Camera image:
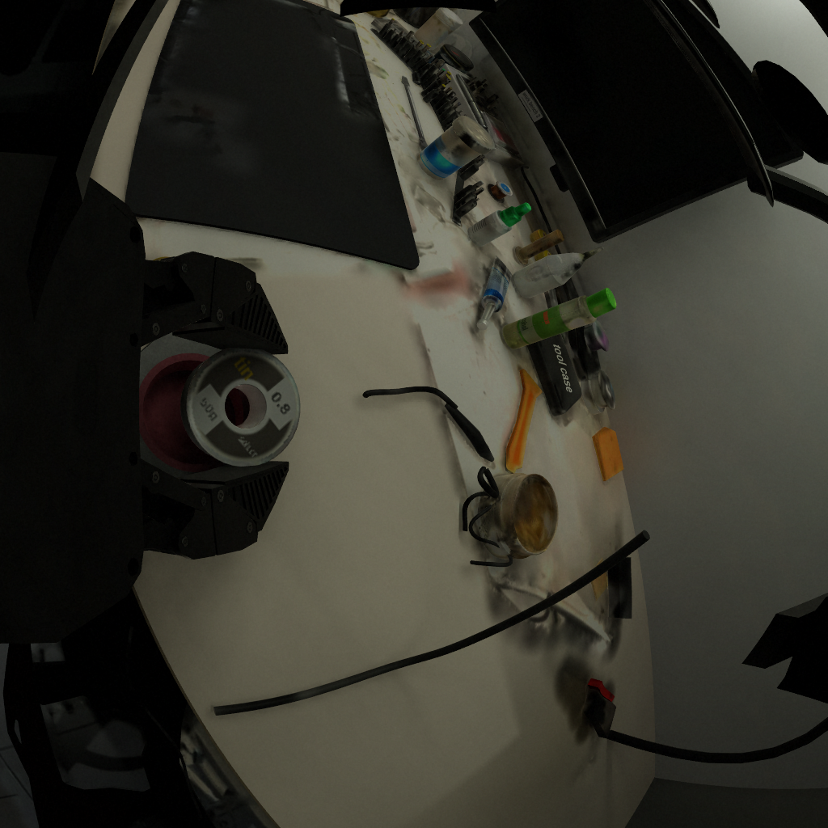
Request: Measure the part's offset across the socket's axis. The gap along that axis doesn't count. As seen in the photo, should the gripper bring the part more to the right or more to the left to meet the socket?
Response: It should bring it more to the left.

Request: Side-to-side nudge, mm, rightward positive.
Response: -18.8 mm

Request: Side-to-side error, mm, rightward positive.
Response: 18.8 mm

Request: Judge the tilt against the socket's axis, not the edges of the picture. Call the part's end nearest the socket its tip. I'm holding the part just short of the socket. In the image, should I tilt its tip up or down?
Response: Down

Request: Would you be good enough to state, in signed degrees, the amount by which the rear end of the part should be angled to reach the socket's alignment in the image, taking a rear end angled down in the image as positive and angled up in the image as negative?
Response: -14°
